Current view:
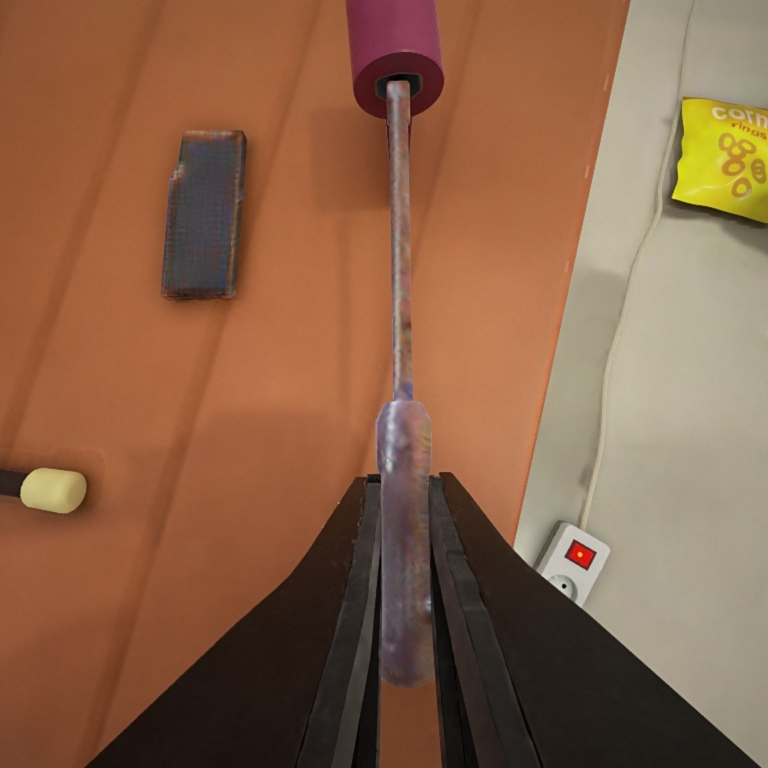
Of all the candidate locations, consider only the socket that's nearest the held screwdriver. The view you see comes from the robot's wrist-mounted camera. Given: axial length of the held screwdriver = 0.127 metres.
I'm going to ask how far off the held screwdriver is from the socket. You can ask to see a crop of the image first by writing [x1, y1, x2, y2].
[270, 10, 490, 230]
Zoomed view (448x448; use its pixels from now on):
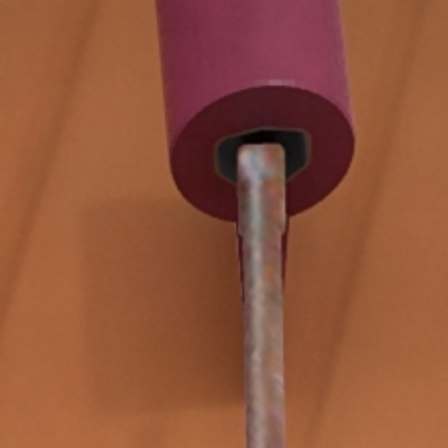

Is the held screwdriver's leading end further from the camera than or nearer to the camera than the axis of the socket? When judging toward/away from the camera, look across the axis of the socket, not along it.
nearer

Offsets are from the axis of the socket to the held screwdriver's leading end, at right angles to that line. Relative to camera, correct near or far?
Far

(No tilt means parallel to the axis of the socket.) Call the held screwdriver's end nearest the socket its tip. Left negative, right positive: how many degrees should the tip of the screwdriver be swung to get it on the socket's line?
-4°

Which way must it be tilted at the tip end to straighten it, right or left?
left

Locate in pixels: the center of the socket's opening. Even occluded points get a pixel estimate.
(262, 160)

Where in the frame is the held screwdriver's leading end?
(260, 149)

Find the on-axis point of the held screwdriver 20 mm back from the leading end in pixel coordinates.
(263, 316)

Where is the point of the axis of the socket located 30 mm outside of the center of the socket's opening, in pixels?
(286, 405)

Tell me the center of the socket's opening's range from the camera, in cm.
13.2 cm

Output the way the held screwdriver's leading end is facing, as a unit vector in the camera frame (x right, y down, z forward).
[-0.01, -0.99, 0.13]

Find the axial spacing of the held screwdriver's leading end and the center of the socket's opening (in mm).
1.4

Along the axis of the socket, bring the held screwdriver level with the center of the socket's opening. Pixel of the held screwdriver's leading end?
(259, 138)

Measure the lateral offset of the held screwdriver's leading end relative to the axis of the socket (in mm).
3.5
